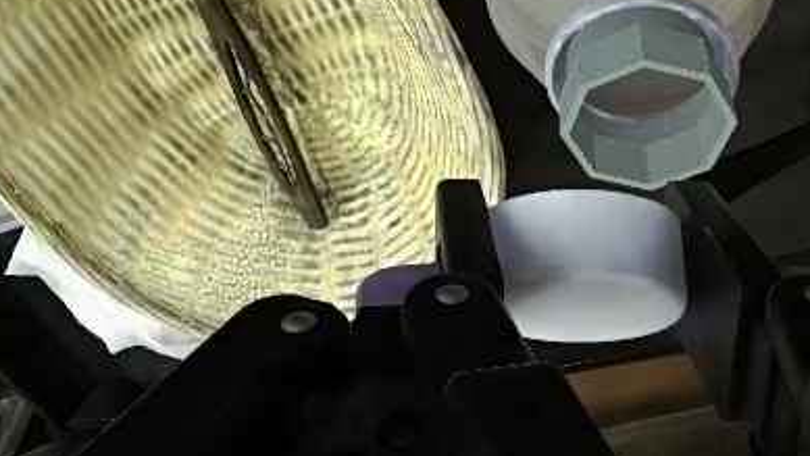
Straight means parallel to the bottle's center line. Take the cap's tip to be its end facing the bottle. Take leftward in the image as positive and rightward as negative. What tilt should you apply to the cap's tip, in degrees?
2.6°
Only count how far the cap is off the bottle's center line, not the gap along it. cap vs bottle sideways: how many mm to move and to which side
13.5 mm, right
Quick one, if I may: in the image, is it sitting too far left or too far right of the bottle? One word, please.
left
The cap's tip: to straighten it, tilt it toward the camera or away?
Away, by 21.4°.
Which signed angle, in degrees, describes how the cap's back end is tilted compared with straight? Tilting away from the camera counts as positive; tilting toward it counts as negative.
+21.4°
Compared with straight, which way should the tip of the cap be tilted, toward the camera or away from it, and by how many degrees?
Away from the camera, 21.4°
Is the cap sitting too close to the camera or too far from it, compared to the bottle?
Too far
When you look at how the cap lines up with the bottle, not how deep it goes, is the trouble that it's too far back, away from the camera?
Yes
